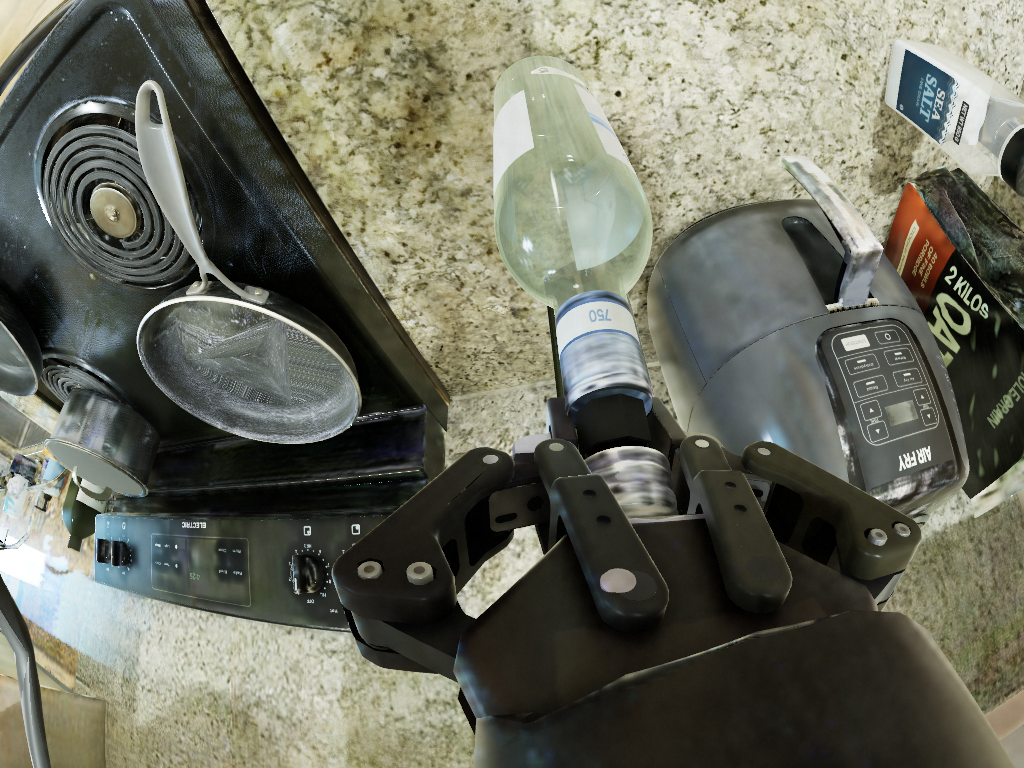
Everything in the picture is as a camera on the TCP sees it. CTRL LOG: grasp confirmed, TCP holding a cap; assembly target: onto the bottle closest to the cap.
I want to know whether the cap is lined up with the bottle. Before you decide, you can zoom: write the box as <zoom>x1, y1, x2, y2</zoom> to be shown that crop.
<zoom>540, 400, 710, 570</zoom>
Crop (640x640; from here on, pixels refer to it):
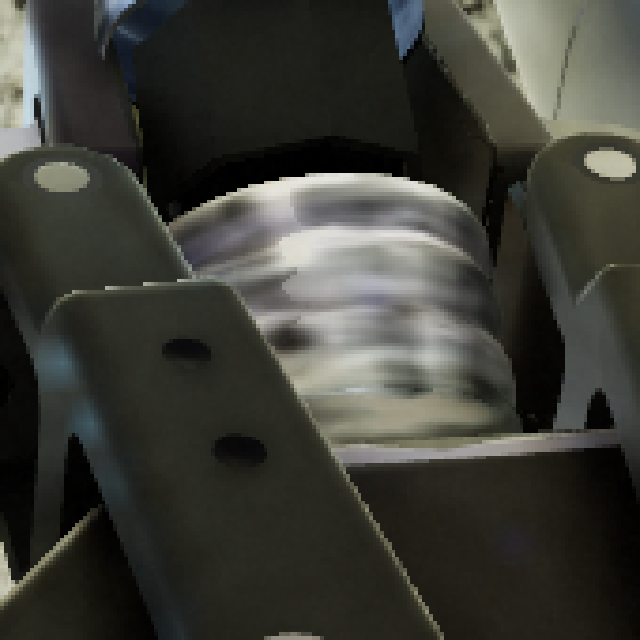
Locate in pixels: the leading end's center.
x=308, y=267
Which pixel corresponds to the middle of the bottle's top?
x=291, y=203
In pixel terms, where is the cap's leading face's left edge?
x=128, y=292
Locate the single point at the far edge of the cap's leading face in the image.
x=318, y=345
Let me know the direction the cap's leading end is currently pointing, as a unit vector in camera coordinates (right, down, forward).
[0.02, -0.77, 0.64]
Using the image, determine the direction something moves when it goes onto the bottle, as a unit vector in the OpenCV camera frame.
[-0.03, -0.82, 0.57]
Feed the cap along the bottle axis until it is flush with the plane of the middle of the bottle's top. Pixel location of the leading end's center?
x=296, y=194
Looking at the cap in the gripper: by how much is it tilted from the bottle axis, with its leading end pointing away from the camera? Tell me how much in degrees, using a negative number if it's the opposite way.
6
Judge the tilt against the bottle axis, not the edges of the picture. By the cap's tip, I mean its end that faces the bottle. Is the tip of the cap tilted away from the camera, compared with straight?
Yes
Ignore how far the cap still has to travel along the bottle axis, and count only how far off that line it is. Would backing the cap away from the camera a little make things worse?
No
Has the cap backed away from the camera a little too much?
No
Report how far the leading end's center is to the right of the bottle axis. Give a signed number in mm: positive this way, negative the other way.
0.5
